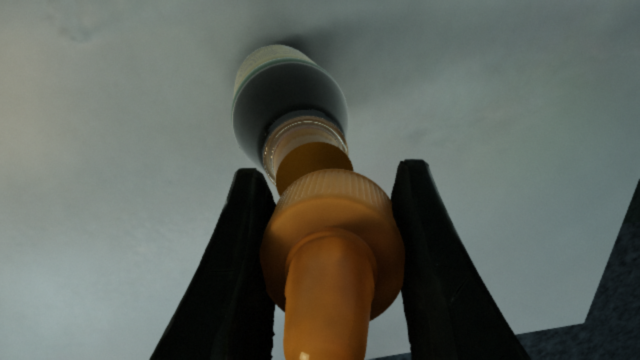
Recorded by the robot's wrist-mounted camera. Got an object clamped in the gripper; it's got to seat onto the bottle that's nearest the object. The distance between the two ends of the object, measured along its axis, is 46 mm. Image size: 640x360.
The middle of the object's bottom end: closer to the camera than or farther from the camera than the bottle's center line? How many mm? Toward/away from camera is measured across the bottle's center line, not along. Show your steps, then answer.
Leading end at (334, 228), bottle at (315, 179)
Gap along the axis ≈ 29.8 mm
Pushed straight on, it lands at (314, 179)
Its miss has a component of 1.0 px closer to the camera
Scale that way ≈ 2.82 px/mm
Offset = 1.0 / 2.82 = 0.4 mm
Answer: closer, 0.4 mm
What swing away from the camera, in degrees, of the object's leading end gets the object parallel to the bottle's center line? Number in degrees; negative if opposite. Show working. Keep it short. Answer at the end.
Leading end at (334, 228)
30 mm back along its center line: (328, 298)
If it were straight, that would be at (371, 319)
The difference has a component of 29.6 px closer to the camera
At about 4.25 px/mm, that's 29.6 / 4.25 = 7.0 mm
Its rear end leans asin(7.0 / 30) = 13° that way, so its leading end points farther from the camera
Answer: -13
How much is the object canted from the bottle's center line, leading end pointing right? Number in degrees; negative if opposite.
10
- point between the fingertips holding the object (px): (331, 184)
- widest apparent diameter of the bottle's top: 79 px
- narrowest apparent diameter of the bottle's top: 70 px
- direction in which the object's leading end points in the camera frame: [0.07, -0.27, 0.96]
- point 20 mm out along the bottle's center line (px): (328, 210)
